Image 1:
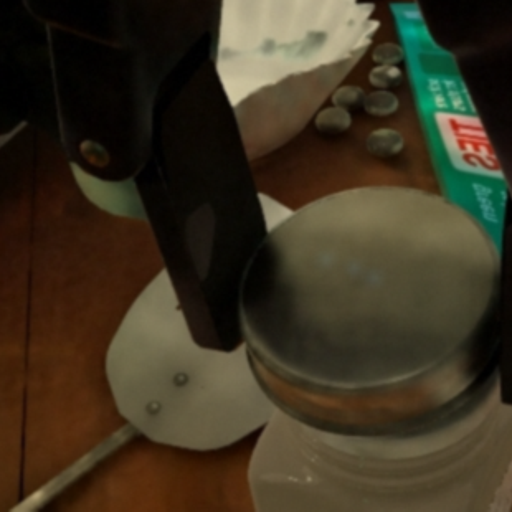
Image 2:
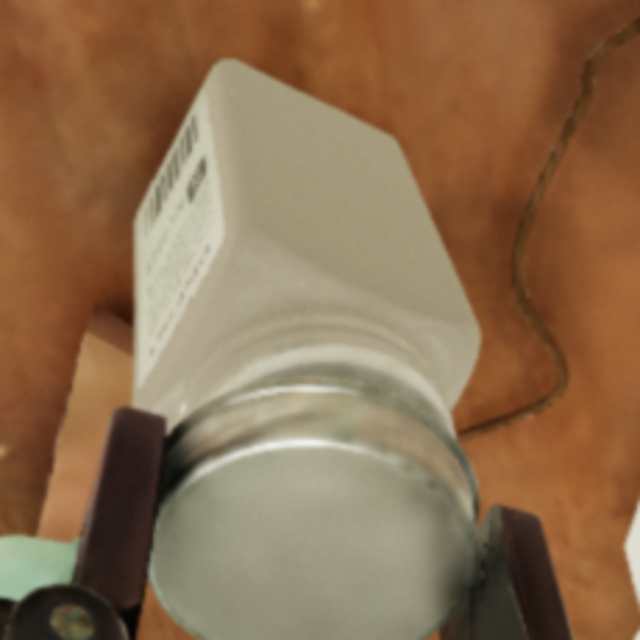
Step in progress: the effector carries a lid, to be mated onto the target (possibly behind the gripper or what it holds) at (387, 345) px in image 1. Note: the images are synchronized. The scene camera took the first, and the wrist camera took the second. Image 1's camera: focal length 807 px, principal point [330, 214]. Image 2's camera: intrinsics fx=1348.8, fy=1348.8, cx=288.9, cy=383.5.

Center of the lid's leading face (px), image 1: [375, 319]
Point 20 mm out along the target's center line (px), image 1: [384, 257]
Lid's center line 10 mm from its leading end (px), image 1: [366, 280]
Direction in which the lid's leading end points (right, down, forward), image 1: [0.18, 0.70, 0.69]
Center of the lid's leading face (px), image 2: [311, 505]
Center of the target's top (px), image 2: [320, 482]
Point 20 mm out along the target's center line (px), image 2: [336, 575]
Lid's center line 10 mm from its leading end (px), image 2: [309, 559]
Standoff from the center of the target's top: 6 mm
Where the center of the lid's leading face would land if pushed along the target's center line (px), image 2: [307, 479]
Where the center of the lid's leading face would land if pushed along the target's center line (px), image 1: [376, 343]
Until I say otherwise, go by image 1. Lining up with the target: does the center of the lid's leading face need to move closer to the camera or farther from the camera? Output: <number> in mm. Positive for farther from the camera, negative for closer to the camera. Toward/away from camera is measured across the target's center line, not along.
-1
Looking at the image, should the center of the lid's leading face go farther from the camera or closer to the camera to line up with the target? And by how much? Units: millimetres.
Closer, 1 mm
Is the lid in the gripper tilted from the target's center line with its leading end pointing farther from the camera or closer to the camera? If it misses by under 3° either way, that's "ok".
Farther
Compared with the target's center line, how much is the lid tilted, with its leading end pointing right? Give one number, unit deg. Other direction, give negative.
6
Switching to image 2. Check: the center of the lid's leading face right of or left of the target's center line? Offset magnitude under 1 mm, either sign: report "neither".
Left
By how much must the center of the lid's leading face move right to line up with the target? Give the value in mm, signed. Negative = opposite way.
2
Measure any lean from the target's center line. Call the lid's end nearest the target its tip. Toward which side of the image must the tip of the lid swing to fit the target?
Left
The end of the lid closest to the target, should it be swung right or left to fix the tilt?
It should be swung left.
